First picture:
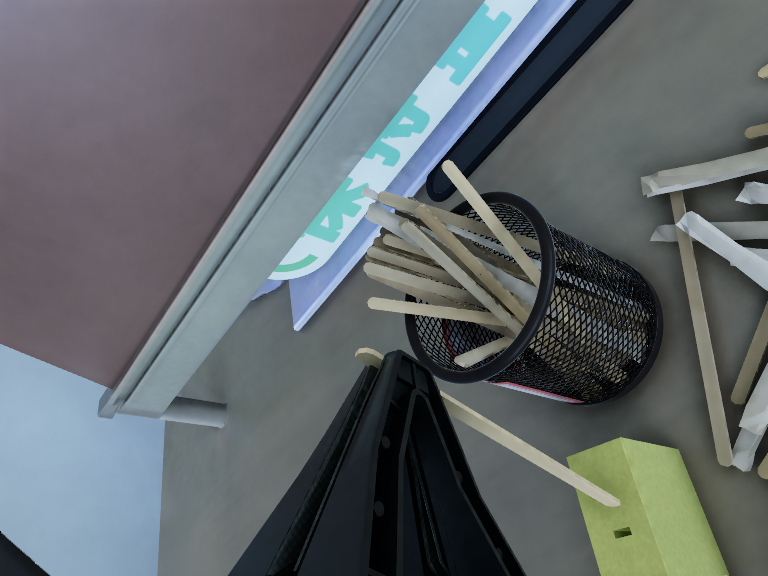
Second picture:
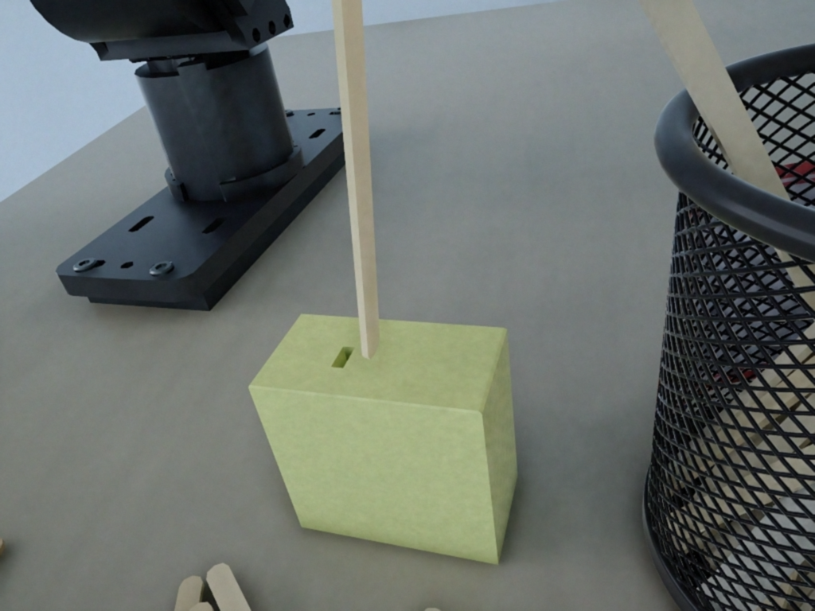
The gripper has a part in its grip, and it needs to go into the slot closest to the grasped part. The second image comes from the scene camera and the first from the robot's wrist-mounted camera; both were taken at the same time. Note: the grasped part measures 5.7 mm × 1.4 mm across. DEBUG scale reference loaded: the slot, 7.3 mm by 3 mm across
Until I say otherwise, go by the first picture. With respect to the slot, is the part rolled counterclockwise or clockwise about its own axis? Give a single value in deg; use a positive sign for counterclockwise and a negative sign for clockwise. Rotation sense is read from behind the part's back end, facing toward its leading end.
-6
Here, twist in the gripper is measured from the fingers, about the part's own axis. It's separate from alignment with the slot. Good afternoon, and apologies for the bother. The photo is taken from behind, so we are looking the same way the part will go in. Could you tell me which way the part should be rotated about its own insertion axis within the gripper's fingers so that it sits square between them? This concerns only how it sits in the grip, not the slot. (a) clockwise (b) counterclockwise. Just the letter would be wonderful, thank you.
b
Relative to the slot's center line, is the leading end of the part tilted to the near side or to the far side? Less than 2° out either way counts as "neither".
Far side
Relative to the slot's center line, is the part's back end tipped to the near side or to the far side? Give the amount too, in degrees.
Near side, 5°
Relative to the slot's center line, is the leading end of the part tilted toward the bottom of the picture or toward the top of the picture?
Down
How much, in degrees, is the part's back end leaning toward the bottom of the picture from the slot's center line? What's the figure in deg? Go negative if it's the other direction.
-13
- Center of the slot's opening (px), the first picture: [622, 532]
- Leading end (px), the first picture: [615, 504]
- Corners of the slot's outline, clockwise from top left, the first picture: [613, 530], [629, 526], [632, 534], [615, 538]
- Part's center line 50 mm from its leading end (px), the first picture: [547, 463]
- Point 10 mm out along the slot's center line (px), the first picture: [608, 532]
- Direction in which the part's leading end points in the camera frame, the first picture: [0.69, 0.49, 0.53]
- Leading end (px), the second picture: [371, 353]
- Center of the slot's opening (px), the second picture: [343, 357]
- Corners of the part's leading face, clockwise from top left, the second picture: [373, 344], [379, 346], [369, 363], [363, 361]
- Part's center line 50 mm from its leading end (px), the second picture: [357, 144]
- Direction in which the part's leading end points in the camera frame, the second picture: [0.00, 0.70, 0.72]
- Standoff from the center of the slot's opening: 5.2 mm
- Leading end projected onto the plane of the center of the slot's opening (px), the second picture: [375, 372]
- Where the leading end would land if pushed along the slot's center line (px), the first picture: [623, 505]
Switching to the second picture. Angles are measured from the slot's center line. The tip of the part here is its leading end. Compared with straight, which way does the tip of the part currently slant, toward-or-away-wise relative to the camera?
Away from the camera
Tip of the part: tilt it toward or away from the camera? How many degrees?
Toward, 13°
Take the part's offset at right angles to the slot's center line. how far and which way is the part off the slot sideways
6.1 mm right
